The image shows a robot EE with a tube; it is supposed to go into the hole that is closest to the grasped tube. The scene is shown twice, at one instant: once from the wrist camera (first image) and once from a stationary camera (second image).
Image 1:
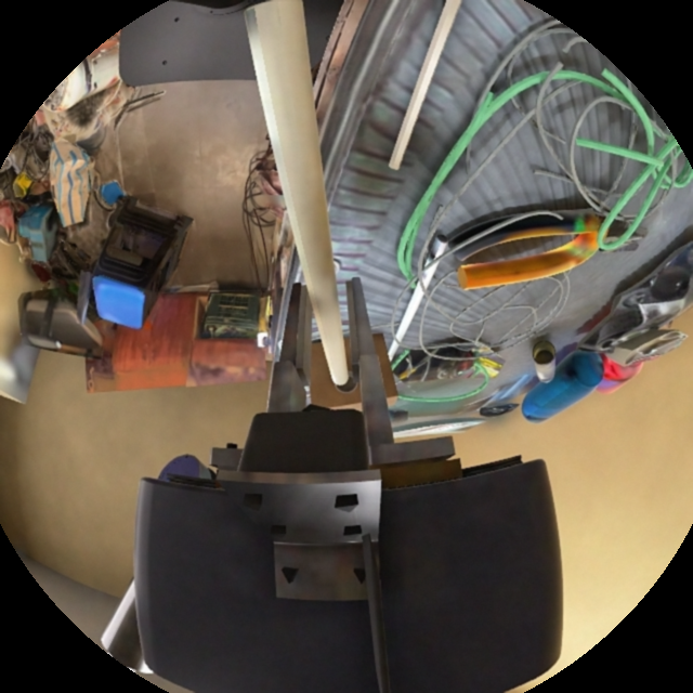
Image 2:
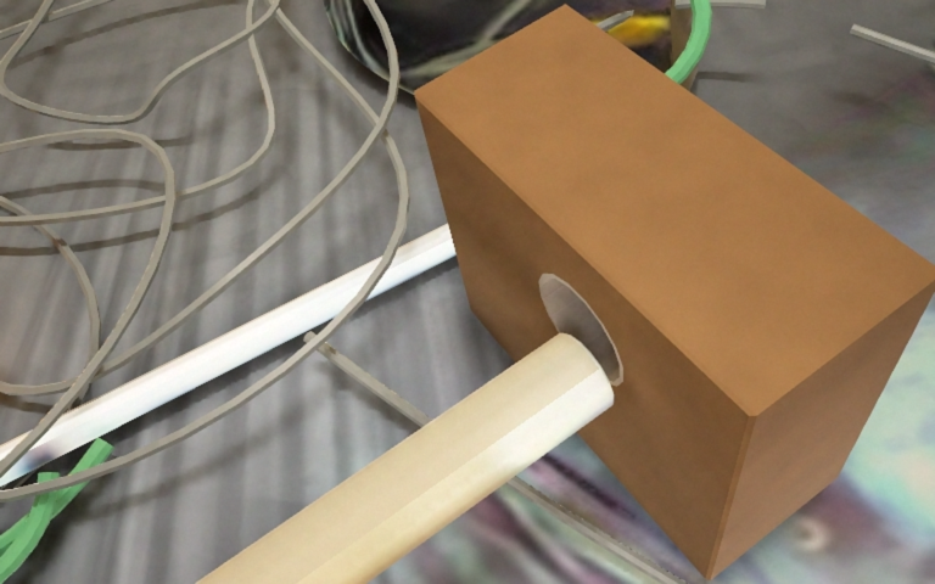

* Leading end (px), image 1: [340, 377]
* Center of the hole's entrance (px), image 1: [346, 381]
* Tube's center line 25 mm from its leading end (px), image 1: [338, 367]
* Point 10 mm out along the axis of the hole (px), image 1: [345, 378]
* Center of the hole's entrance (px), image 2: [579, 329]
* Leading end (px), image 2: [587, 368]
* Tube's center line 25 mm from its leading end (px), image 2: [466, 453]
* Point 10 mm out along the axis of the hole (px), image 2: [532, 362]
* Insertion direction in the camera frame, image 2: [0.82, -0.53, 0.23]
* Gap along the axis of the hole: 2.3 mm
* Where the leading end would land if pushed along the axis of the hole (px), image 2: [598, 360]
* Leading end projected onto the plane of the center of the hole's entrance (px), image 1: [340, 378]
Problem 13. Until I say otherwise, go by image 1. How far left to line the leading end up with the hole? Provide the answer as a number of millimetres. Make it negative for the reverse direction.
-4.8
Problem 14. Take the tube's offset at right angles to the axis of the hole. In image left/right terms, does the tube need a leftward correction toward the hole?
No
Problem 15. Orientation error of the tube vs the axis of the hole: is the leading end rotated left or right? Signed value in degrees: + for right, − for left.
0.2
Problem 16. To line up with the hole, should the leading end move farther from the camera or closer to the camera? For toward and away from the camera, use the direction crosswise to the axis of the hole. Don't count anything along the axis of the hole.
Closer
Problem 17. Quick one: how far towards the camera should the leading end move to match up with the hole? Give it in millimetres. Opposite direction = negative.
3.9
